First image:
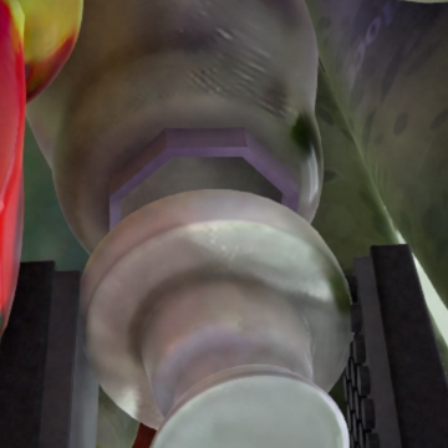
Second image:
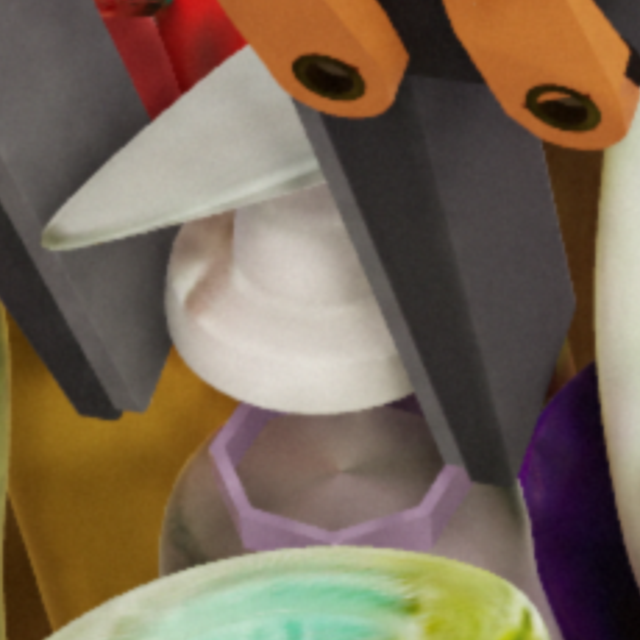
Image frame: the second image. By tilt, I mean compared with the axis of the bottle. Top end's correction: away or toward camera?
toward

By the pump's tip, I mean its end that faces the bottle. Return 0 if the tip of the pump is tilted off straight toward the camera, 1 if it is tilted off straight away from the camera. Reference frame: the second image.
0

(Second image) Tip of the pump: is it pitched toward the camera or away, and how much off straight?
Toward, 2°

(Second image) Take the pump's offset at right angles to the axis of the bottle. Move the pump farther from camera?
No
